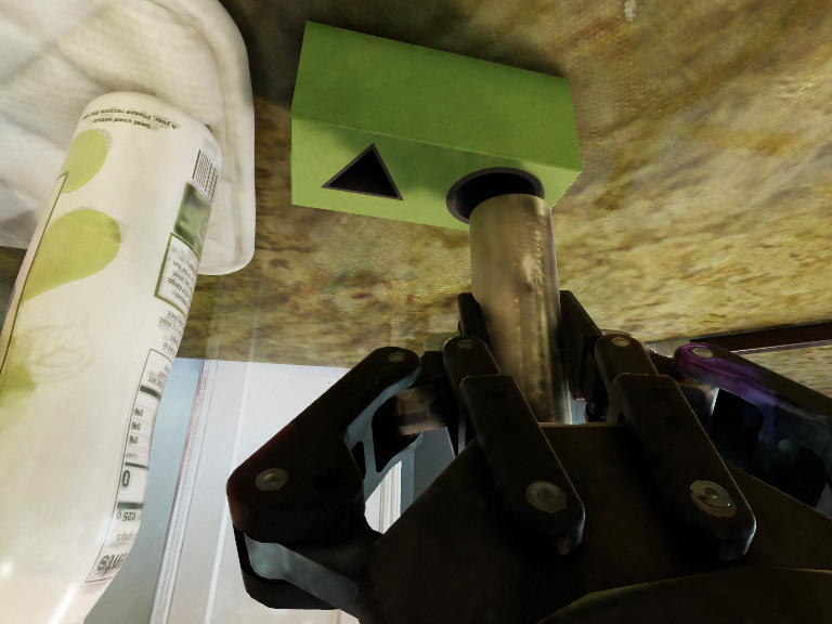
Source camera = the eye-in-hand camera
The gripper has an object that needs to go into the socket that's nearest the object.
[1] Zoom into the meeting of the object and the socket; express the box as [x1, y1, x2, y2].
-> [330, 40, 720, 430]
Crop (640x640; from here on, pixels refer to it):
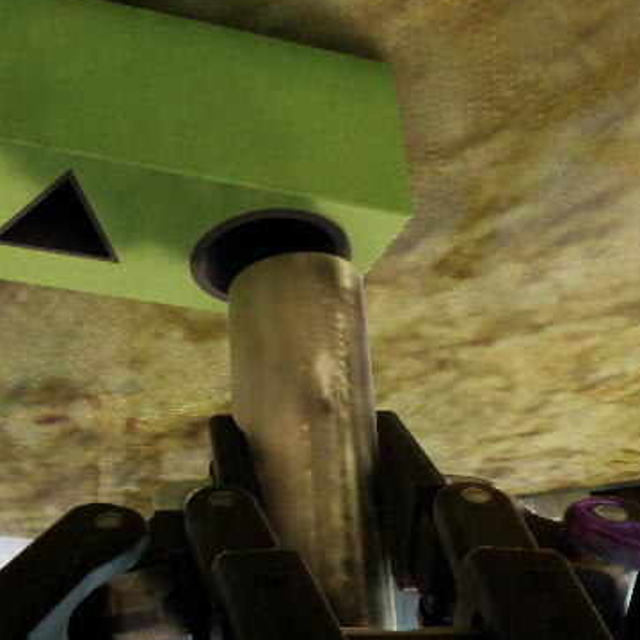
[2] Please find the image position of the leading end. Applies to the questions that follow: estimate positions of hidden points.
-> (294, 288)
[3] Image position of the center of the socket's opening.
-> (269, 262)
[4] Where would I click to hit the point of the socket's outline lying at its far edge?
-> (272, 300)
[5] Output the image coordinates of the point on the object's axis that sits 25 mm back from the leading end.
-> (300, 388)
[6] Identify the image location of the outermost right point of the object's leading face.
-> (362, 281)
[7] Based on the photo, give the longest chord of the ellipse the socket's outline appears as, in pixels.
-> 136
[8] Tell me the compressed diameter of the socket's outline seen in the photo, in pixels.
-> 82
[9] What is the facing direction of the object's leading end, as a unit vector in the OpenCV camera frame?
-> [0.01, -0.94, 0.35]
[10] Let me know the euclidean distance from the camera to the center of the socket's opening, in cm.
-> 18.8 cm
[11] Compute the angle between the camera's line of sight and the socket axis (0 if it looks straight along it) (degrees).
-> 53
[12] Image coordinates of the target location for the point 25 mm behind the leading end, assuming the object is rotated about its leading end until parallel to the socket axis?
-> (301, 385)
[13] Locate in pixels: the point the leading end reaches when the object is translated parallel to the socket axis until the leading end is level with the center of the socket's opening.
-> (292, 260)
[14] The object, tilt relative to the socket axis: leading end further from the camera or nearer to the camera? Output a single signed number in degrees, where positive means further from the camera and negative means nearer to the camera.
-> -4
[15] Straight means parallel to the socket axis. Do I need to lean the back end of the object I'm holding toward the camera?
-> Yes.
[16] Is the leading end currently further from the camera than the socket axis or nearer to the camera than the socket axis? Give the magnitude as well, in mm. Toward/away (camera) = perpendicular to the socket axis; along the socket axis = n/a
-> 0.1 mm nearer
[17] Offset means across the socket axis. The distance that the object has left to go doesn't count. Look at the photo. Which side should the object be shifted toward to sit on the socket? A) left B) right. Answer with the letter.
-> A
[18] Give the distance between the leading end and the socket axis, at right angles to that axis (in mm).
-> 5.2
